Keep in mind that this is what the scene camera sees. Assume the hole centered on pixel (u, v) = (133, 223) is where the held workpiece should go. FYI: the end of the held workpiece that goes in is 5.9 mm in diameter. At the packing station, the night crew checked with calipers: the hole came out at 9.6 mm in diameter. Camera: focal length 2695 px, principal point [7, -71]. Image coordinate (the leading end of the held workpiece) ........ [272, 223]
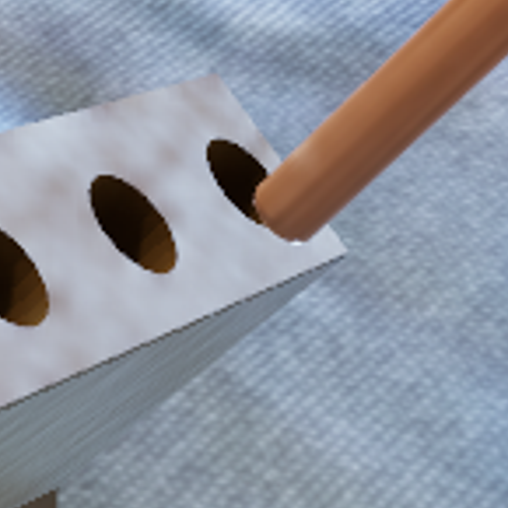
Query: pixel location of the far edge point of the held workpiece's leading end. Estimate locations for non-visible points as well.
[281, 216]
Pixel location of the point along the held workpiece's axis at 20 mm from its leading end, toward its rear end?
[457, 47]
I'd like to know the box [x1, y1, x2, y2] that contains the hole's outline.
[88, 174, 177, 274]
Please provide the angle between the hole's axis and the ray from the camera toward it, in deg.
61.9°
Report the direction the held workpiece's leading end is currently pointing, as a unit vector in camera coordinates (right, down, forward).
[-0.66, 0.69, 0.30]
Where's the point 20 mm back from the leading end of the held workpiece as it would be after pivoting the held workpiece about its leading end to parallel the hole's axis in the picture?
[461, 68]
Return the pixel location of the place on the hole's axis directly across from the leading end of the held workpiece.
[234, 137]
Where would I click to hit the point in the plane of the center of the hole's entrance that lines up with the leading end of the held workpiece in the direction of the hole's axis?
[167, 309]
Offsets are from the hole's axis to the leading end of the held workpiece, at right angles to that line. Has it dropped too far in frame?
Yes
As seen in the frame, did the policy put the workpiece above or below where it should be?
Below
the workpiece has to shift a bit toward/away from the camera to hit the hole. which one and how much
away, 4.7 mm
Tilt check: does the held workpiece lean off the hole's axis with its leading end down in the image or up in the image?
Down
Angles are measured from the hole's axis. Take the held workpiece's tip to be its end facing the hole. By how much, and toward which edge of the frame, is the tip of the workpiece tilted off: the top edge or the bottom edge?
3.8° toward the bottom edge
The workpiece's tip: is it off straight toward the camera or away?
Toward, by 7.8°.
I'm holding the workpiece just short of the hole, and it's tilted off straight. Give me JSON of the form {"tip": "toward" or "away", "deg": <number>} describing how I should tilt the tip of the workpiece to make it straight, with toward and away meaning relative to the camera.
{"tip": "away", "deg": 7.8}
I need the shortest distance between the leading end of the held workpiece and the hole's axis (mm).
8.4 mm
